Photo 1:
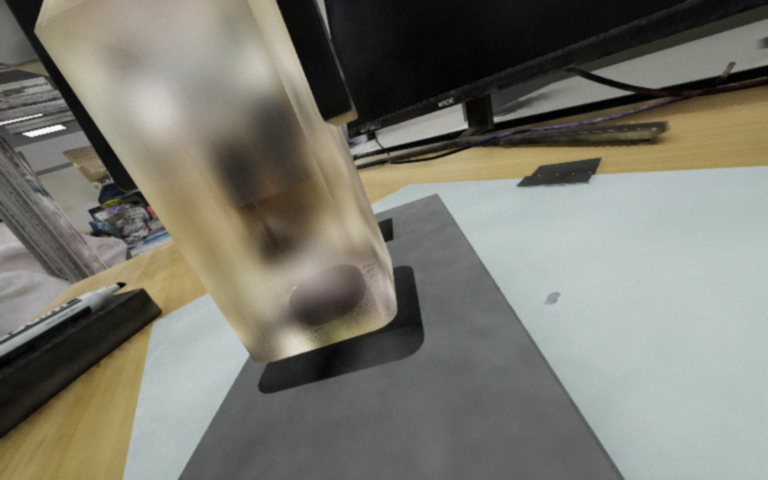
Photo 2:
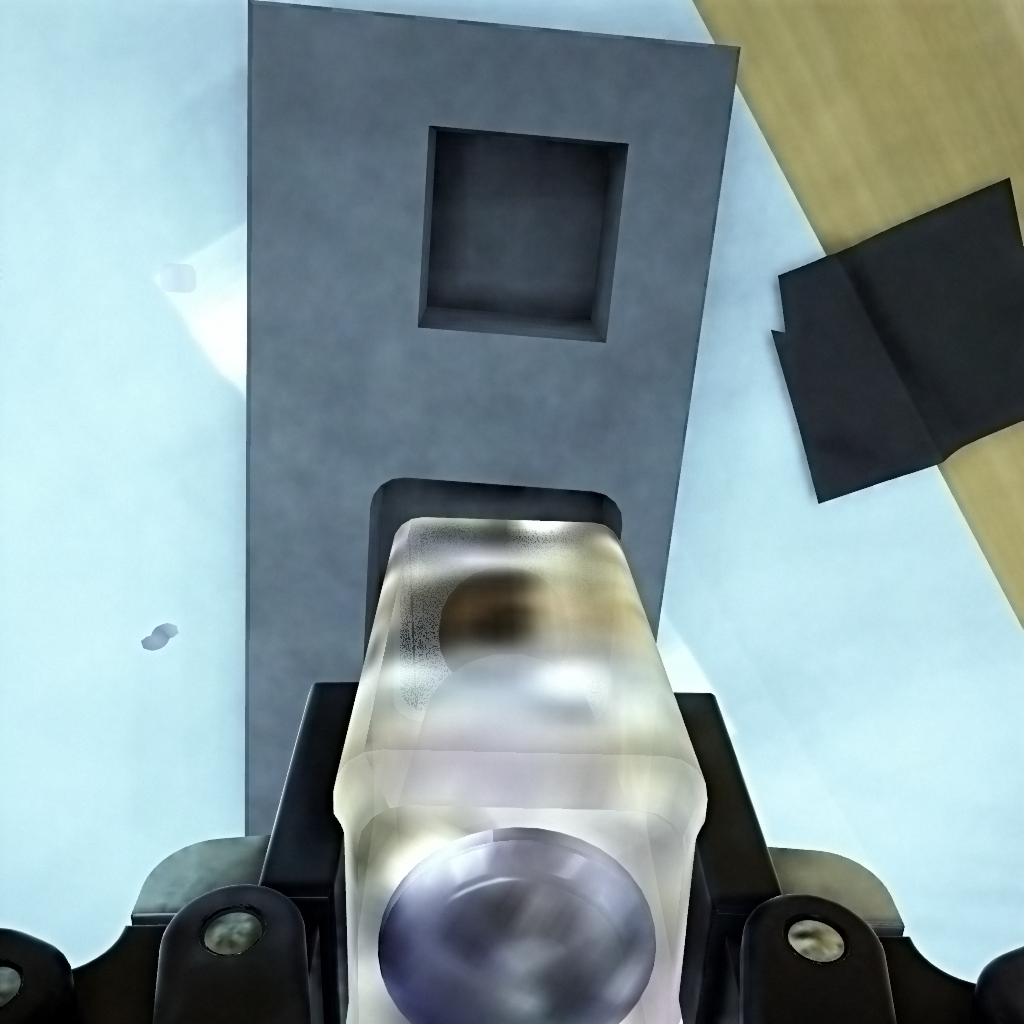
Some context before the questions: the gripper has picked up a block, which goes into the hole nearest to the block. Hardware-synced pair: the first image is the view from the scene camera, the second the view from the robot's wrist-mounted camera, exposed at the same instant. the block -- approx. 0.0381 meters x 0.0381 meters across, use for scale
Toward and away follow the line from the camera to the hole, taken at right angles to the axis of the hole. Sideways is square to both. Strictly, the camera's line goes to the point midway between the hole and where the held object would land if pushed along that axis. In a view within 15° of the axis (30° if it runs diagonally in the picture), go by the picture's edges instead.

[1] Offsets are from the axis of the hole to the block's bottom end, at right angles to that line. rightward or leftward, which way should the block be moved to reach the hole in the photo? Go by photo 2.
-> leftward
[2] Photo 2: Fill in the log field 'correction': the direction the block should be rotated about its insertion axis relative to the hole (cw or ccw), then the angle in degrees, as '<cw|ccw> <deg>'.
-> cw 2.4
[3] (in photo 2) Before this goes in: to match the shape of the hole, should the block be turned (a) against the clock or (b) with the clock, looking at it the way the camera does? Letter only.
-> b
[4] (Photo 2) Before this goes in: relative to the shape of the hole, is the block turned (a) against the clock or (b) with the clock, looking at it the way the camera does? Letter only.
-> a
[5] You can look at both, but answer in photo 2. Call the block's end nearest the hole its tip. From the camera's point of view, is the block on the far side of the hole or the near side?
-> The far side
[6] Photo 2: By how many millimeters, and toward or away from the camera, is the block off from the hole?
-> 1.8 mm away from the camera.
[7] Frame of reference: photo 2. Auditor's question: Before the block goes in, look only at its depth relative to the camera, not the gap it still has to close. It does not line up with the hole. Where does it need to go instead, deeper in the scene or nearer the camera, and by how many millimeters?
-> Nearer the camera, 1.8 mm
